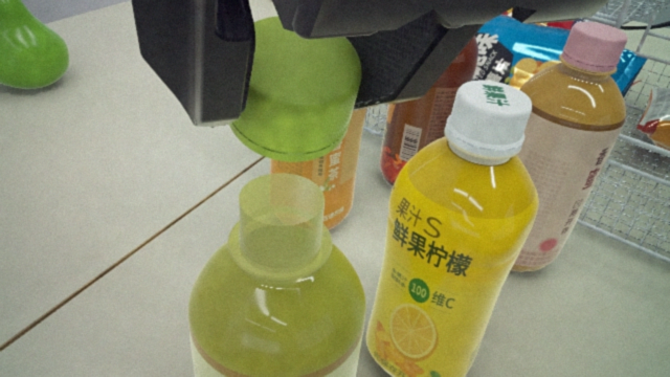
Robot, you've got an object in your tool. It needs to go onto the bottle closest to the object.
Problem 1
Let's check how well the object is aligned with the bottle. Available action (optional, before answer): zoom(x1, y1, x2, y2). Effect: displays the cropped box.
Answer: zoom(90, 0, 450, 360)
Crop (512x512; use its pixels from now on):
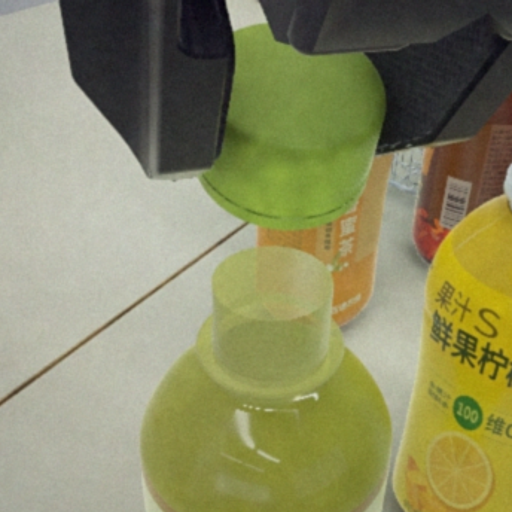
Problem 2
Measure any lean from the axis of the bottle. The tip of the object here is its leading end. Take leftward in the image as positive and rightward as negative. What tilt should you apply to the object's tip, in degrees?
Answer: -4°
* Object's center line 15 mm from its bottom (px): [291, 96]
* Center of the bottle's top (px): [273, 280]
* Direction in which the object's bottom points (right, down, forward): [-0.17, 0.55, 0.81]
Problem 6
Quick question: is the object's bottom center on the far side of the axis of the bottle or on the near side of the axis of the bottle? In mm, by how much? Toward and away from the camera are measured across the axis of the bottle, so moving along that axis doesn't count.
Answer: Near side, 5 mm
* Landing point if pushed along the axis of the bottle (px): [277, 295]
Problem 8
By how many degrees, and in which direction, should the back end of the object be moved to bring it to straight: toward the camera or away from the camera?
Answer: 19°, away from the camera
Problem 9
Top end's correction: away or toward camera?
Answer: away
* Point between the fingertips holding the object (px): [271, 154]
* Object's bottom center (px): [282, 162]
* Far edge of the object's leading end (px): [286, 102]
